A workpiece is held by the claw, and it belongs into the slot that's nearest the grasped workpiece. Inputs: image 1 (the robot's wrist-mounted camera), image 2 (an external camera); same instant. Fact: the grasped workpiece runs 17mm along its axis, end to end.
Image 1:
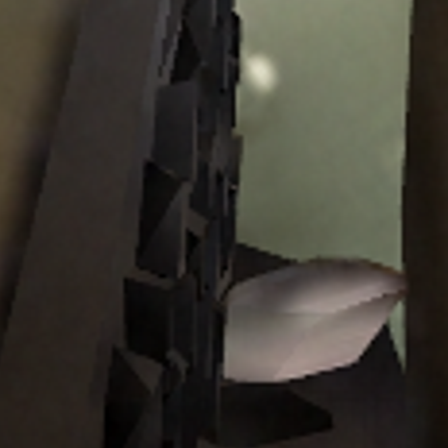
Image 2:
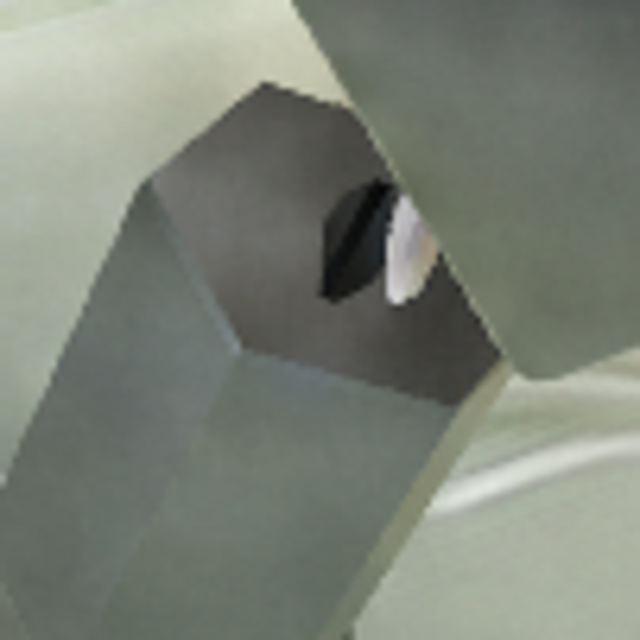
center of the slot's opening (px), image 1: [242, 416]
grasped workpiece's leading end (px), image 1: [271, 363]
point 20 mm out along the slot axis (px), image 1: [364, 249]
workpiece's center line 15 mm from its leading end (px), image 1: [322, 287]
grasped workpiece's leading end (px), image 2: [403, 271]
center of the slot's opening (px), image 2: [356, 239]
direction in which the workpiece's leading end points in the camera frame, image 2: [-0.29, 0.74, 0.61]
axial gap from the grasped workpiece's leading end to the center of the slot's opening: 1 mm
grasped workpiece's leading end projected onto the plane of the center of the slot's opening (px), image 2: [397, 281]
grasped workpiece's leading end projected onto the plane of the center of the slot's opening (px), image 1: [268, 368]
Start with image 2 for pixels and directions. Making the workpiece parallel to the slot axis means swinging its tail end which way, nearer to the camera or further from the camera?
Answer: nearer
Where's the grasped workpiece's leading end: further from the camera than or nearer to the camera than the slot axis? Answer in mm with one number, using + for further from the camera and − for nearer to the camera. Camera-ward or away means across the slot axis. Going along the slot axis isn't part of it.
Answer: -1
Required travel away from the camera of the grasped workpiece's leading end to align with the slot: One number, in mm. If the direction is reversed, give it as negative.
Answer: 1
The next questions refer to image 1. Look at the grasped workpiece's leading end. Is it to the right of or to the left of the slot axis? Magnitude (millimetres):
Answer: right, 1 mm
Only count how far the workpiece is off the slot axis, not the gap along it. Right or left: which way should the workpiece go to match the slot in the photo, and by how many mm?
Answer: Left, 1 mm
